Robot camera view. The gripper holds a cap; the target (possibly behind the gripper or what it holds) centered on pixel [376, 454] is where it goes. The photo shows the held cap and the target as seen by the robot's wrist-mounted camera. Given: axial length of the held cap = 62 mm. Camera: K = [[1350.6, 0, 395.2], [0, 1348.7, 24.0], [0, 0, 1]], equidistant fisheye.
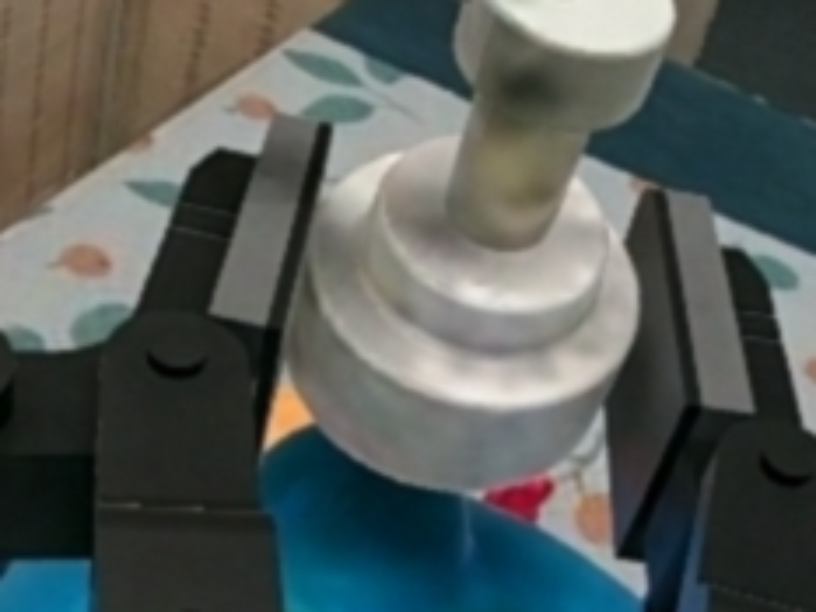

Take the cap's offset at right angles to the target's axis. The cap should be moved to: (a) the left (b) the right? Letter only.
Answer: a

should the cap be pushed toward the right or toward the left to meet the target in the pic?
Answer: toward the left

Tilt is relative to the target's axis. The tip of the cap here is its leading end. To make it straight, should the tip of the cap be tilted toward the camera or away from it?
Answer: The tip should be tilted 11.6° toward the camera.

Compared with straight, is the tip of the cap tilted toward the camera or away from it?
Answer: The tip is tilted 11.6° away from the camera.

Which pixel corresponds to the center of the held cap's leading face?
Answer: [443, 359]

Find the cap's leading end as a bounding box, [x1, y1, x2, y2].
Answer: [282, 239, 597, 496]

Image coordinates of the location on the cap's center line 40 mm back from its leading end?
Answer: [539, 96]

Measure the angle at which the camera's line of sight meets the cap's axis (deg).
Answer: 39.6°

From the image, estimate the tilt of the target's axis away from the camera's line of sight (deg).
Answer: 46.5°

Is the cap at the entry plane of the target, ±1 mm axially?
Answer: No

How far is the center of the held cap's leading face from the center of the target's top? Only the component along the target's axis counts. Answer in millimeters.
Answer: 17.0 mm

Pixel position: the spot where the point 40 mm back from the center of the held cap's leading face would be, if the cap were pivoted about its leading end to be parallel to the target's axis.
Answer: [549, 51]

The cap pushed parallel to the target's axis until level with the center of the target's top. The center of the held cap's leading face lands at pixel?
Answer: [406, 462]

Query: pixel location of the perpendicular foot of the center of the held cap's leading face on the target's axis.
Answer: [411, 350]
